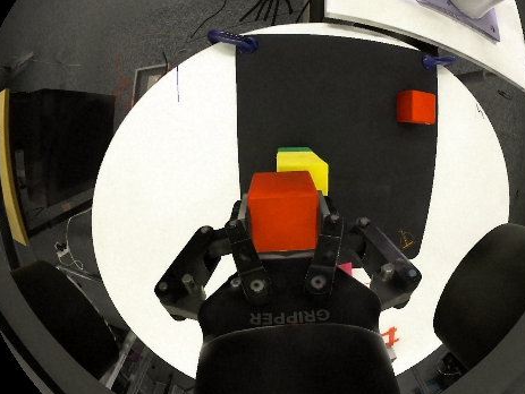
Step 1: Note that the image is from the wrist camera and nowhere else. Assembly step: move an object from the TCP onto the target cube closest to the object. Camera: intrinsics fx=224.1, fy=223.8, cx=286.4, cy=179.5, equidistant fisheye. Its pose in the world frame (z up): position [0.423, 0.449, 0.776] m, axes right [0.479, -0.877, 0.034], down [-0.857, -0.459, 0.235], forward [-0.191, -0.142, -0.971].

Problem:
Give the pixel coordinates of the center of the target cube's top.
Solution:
[303, 189]

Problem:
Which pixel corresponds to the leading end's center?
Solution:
[282, 196]

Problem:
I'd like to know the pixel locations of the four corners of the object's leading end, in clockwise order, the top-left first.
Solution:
[253, 172], [308, 170], [308, 217], [258, 220]

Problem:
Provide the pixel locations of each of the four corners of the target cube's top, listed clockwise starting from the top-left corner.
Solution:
[277, 165], [328, 164], [327, 211], [279, 213]

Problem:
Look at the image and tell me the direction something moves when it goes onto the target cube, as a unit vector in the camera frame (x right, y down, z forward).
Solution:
[-0.03, -0.24, 0.97]

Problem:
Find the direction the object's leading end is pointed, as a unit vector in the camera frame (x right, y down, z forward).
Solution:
[-0.04, -0.36, 0.93]

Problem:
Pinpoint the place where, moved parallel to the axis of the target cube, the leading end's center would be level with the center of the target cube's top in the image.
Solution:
[282, 192]

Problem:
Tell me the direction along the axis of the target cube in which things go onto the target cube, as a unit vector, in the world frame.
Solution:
[0.00, 0.00, -1.00]

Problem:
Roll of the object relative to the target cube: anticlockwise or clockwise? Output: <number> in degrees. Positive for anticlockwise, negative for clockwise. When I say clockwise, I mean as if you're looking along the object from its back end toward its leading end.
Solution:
1

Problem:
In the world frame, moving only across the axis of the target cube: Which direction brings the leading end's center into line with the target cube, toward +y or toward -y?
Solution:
-y

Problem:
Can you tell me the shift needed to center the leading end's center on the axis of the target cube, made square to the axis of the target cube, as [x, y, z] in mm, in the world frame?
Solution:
[12.7, -16.3, 0.0]

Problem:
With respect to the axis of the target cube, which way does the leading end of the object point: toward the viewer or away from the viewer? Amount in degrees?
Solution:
Toward, 8°

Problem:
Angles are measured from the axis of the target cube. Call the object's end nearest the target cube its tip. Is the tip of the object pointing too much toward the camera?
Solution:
Yes
